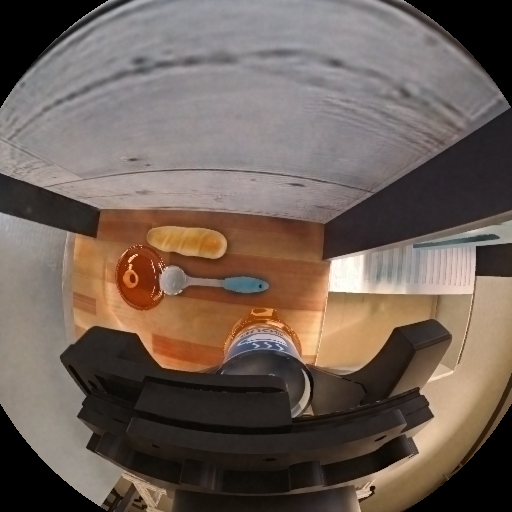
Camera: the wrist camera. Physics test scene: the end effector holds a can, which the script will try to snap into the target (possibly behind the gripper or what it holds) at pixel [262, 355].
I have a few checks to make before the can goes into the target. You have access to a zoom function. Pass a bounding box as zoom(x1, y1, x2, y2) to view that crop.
zoom(200, 290, 340, 430)
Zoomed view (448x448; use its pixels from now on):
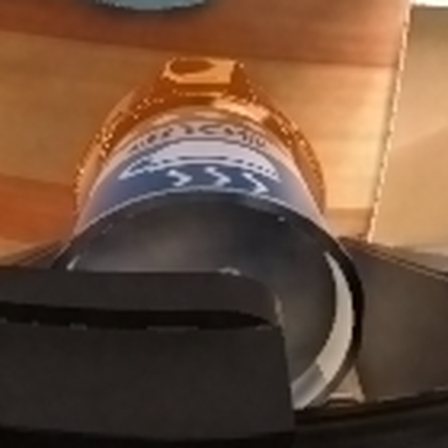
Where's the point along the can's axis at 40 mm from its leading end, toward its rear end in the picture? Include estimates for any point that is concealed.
(200, 256)
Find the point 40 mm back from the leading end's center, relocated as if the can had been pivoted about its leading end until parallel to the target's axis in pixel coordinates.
(201, 266)
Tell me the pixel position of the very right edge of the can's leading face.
(302, 197)
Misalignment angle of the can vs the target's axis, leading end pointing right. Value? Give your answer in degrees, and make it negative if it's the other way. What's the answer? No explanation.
0
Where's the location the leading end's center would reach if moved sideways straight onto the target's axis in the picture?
(199, 219)
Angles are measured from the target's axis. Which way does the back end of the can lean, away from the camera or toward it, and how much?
Toward the camera, 4 degrees.
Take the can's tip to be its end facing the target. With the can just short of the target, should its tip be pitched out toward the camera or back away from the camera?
Out toward the camera
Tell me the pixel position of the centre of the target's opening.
(199, 208)
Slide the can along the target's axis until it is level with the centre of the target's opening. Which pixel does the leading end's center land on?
(199, 192)
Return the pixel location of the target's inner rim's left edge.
(77, 208)
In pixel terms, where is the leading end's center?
(199, 203)
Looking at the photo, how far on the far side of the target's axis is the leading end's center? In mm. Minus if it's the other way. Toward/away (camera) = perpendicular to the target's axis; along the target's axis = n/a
-6.2
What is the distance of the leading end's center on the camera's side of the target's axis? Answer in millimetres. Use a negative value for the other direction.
6.2
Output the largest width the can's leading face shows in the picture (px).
205 px
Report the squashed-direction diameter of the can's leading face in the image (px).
183 px
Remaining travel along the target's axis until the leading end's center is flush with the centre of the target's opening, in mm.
8.3 mm
